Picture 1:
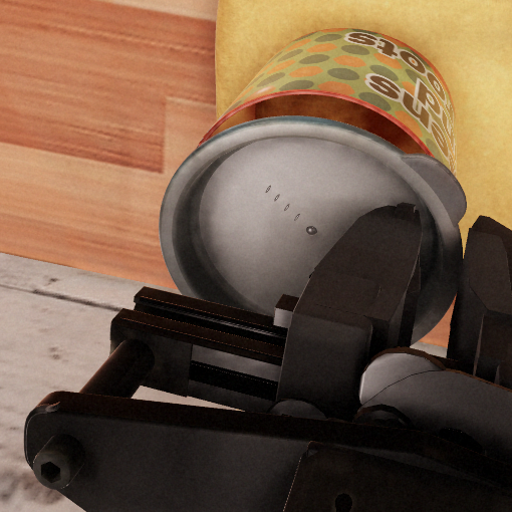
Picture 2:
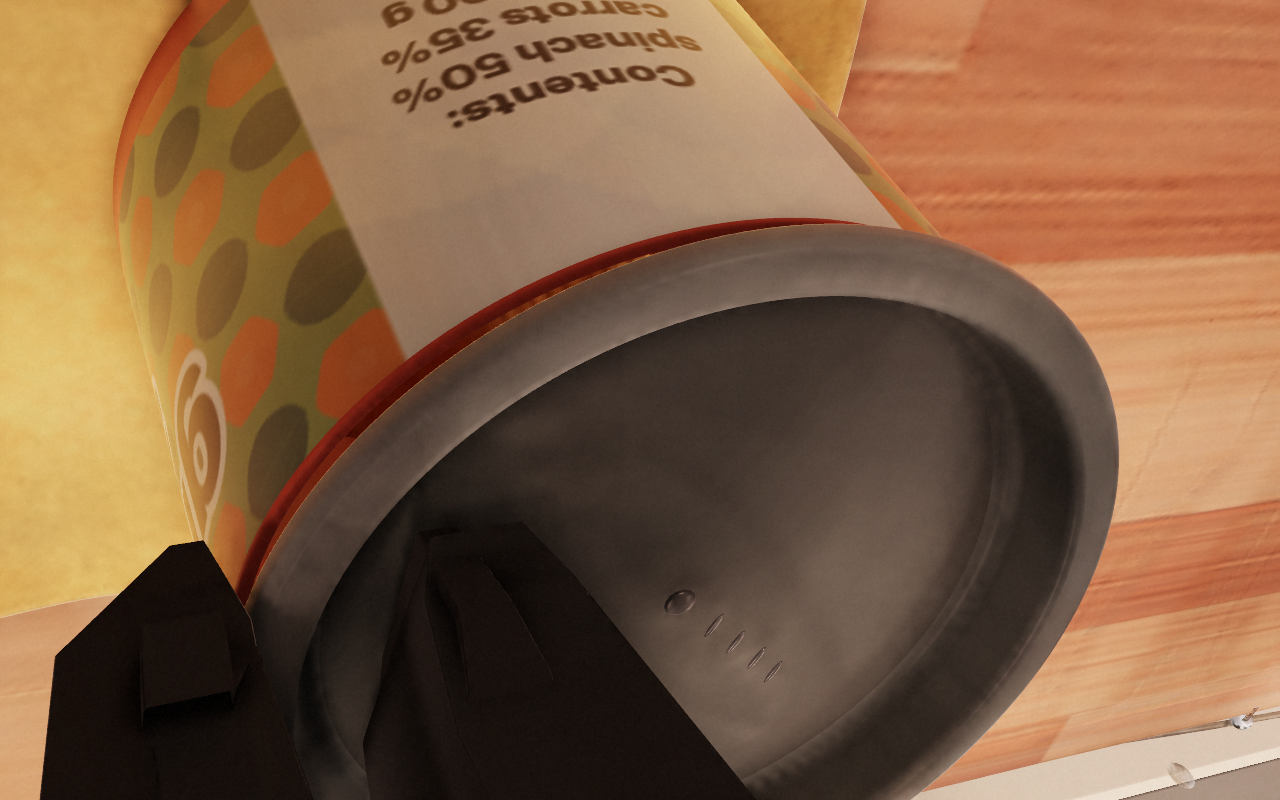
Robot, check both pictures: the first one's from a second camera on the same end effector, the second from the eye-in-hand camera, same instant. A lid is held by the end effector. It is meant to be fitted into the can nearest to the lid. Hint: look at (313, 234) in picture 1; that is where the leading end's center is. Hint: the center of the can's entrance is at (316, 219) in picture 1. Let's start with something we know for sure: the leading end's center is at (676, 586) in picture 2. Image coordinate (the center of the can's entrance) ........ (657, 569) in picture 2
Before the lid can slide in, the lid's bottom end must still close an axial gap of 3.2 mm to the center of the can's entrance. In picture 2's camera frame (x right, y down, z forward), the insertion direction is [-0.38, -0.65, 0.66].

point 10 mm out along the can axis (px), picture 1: (305, 246)
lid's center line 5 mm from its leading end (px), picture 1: (308, 249)
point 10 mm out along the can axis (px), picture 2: (711, 671)
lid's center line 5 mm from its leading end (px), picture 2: (703, 633)
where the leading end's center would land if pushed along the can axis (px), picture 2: (659, 554)
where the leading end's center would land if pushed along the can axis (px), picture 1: (316, 225)
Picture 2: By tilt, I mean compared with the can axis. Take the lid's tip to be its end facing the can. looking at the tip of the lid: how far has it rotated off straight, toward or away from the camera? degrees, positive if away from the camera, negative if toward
+6°
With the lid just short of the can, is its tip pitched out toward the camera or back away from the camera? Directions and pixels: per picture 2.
Back away from the camera
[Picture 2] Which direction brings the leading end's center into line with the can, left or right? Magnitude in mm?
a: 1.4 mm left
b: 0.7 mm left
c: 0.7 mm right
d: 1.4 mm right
b
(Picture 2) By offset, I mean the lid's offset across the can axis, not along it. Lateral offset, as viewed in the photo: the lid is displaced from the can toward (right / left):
Right
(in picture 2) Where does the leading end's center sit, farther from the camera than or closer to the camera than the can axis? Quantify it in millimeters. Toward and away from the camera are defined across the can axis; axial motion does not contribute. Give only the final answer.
1.5 mm closer
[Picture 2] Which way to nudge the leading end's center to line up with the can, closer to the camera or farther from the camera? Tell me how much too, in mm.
1.5 mm farther
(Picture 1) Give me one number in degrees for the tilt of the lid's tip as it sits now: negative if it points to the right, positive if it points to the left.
+3°
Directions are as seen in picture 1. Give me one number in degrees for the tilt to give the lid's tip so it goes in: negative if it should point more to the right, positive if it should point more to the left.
-3°
